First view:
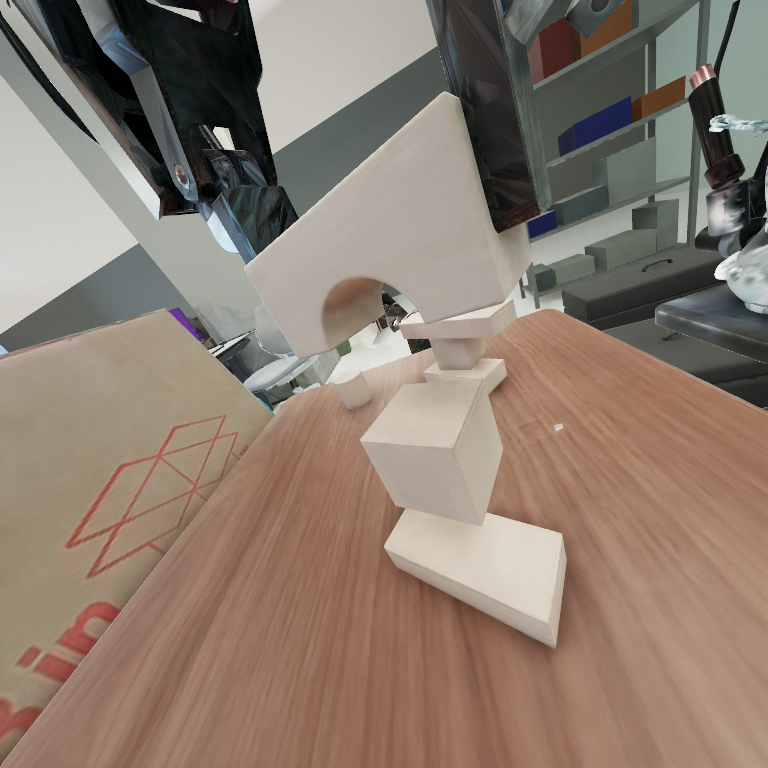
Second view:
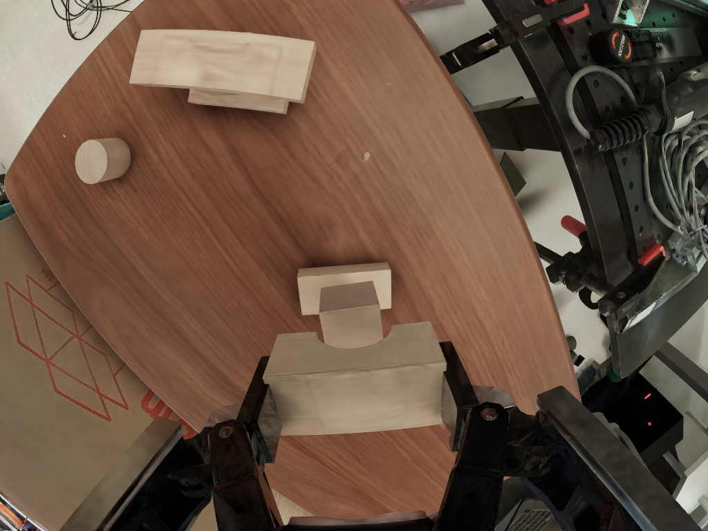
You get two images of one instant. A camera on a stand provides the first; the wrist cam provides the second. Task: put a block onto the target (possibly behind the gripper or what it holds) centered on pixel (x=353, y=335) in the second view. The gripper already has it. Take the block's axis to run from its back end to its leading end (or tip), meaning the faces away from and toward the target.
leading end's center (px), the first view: (399, 318)
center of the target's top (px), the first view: (422, 407)
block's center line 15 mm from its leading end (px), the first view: (376, 262)
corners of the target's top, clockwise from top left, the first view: (402, 383), (484, 376), (453, 447), (357, 440)
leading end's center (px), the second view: (356, 358)
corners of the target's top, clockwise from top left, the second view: (317, 312), (380, 303), (385, 355), (328, 363)
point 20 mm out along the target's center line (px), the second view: (355, 359)
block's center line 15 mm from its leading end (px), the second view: (357, 380)
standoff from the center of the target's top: 26 mm
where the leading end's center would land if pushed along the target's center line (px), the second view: (353, 326)
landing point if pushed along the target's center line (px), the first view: (430, 397)
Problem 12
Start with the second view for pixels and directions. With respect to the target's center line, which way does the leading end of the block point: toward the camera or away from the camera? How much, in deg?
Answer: away, 1 degree
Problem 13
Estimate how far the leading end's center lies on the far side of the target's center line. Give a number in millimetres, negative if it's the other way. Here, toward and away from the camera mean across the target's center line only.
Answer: -5
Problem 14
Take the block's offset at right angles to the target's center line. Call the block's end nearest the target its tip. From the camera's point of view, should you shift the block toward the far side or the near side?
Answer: The far side
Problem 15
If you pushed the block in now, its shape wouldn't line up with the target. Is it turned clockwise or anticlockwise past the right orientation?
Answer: It's turned clockwise past it.
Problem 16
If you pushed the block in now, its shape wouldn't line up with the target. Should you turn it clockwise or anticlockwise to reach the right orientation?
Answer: Turn it anticlockwise.
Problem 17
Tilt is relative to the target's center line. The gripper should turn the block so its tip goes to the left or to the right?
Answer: So the tip goes to the left.
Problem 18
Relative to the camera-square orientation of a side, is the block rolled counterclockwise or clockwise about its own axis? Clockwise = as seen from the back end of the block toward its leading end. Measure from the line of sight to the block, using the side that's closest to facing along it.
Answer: counterclockwise
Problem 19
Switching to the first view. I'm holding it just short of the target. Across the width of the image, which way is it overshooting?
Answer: To the right.
